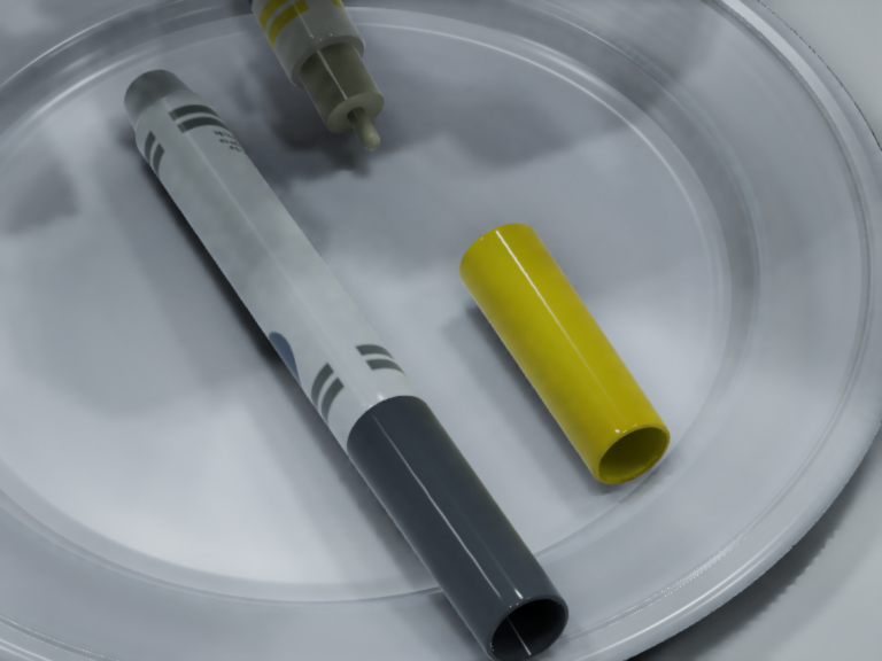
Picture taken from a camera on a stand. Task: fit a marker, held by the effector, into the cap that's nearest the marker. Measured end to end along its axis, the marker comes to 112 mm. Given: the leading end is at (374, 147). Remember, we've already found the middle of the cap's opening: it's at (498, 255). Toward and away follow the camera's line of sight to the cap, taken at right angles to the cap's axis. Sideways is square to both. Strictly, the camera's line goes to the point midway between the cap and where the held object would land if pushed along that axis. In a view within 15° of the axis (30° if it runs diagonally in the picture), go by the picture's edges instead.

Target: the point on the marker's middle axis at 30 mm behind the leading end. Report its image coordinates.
(301, 16)

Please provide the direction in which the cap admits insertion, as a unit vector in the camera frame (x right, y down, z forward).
[0.45, 0.69, -0.57]

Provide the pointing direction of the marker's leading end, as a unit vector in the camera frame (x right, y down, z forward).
[0.43, 0.79, -0.45]

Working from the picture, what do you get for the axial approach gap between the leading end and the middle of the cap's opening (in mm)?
35.4 mm

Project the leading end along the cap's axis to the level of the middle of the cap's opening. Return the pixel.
(469, 290)

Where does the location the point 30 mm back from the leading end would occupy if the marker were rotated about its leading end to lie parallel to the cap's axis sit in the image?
(299, 34)

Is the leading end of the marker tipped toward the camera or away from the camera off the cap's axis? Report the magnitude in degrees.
Away, 8 degrees

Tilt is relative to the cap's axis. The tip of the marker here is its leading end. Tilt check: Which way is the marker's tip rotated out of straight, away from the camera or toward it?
The tip is rotated 8° away from the camera.

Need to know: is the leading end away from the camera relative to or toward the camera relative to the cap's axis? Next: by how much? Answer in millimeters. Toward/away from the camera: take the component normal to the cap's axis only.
Away, 3.5 mm

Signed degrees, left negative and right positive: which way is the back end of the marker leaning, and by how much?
+4°

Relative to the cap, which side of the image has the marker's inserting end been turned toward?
Left
